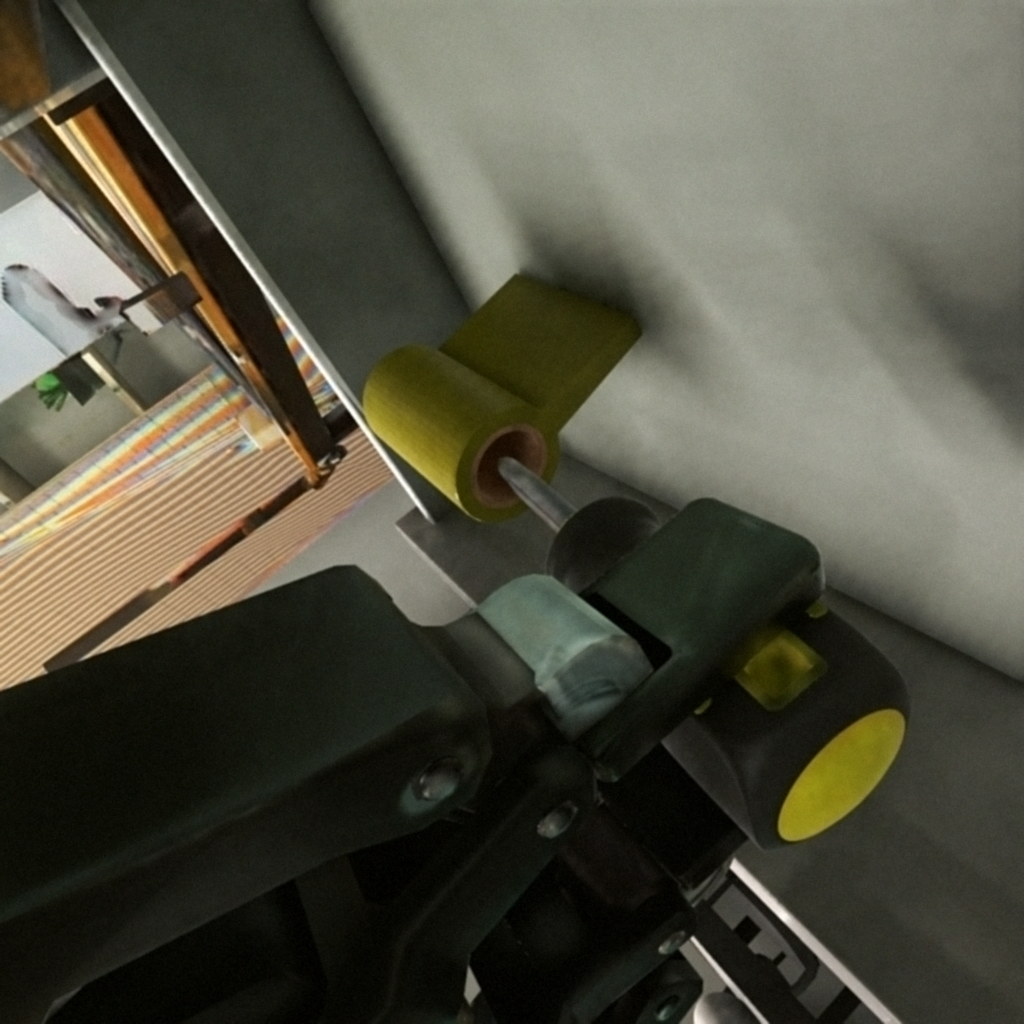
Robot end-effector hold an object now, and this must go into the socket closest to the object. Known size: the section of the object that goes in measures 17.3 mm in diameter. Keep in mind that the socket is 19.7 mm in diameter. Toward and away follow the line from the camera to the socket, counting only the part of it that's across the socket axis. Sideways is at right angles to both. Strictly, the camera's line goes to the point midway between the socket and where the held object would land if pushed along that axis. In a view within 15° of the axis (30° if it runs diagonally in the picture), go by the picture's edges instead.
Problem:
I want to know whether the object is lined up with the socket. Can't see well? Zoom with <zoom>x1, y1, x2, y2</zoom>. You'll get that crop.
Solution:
<zoom>320, 230, 700, 610</zoom>
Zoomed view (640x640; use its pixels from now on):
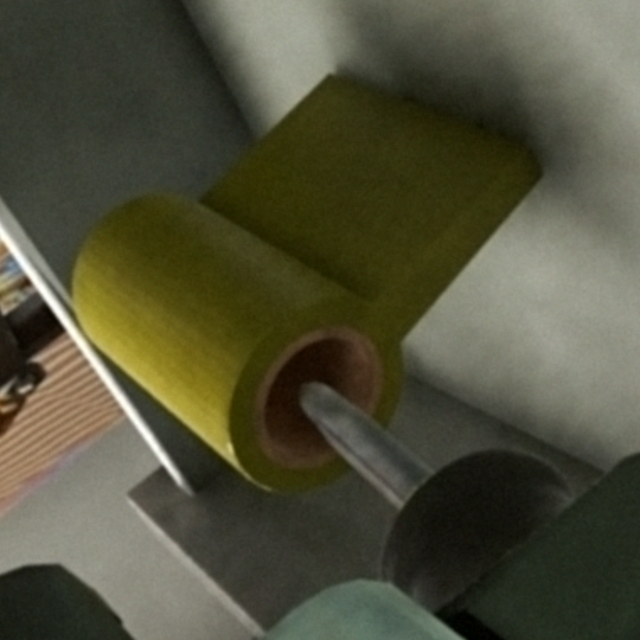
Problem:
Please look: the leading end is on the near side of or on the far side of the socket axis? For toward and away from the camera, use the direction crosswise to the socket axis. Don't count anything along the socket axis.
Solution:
Near side
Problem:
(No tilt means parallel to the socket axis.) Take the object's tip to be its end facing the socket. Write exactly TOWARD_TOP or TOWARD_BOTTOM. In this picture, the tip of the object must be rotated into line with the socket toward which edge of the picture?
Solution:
TOWARD_BOTTOM
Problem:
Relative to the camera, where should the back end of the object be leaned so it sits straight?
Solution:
Away from the camera
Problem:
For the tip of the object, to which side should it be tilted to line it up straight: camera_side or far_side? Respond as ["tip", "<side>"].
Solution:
["tip", "camera_side"]
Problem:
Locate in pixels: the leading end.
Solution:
[303, 387]
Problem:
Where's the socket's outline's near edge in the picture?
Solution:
[279, 369]
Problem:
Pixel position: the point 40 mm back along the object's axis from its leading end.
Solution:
[458, 532]
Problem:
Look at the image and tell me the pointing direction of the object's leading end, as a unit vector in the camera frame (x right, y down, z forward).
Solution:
[-0.45, -0.46, 0.76]
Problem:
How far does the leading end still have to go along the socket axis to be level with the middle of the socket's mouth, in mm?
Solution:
8 mm
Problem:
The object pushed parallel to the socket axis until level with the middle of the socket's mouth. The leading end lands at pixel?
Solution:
[271, 364]
